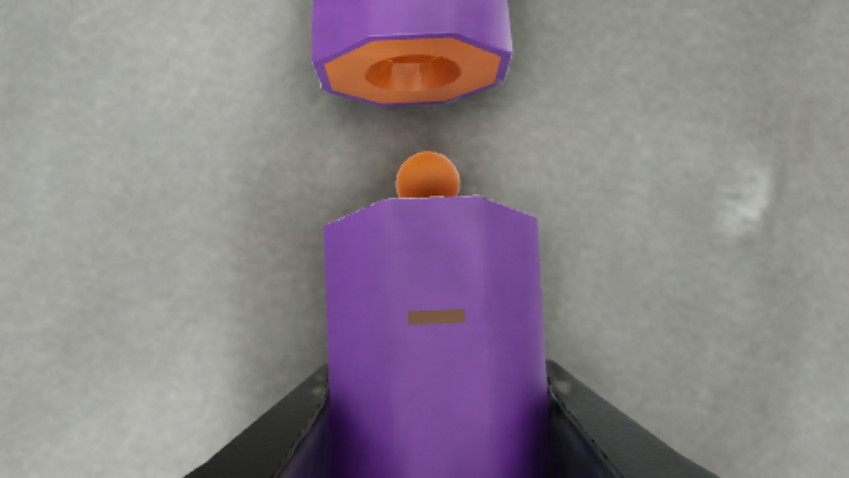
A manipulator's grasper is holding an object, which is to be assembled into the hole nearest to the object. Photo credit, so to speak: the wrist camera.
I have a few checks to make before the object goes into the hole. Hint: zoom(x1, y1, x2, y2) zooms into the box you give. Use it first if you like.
zoom(280, 30, 650, 400)
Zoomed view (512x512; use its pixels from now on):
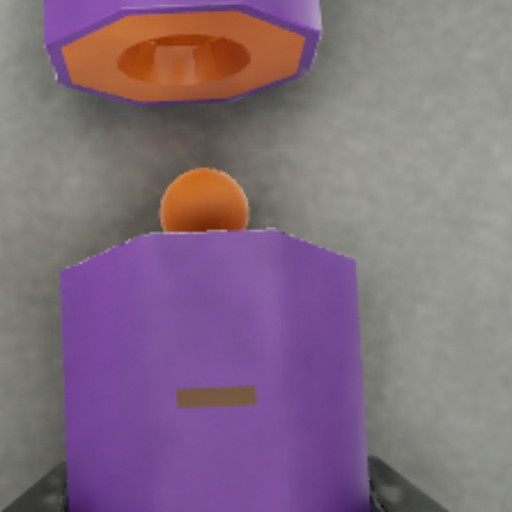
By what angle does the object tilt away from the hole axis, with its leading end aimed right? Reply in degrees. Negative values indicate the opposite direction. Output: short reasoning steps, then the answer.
Leading end at (202, 173)
30 mm back along its center line: (213, 406)
If it were straight, that would be at (214, 413)
The difference has a component of 1.0 px left
At about 8.42 px/mm, that's 1.0 / 8.42 = 0.1 mm
Its back end leans asin(0.1 / 30) = 0° that way
=> 0
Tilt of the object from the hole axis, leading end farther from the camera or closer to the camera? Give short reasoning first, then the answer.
If it were straight, the object would be seen about 75° from end-on
It's seen about 64° from end-on
Its back end leans 75 - 64 = 11° closer to the camera, so its leading end points farther from the camera
=> Farther
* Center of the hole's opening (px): (184, 60)
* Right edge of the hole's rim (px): (249, 57)
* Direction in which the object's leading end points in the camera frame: [-0.04, -0.94, 0.34]
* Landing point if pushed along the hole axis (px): (196, 57)
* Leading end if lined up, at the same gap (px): (189, 175)
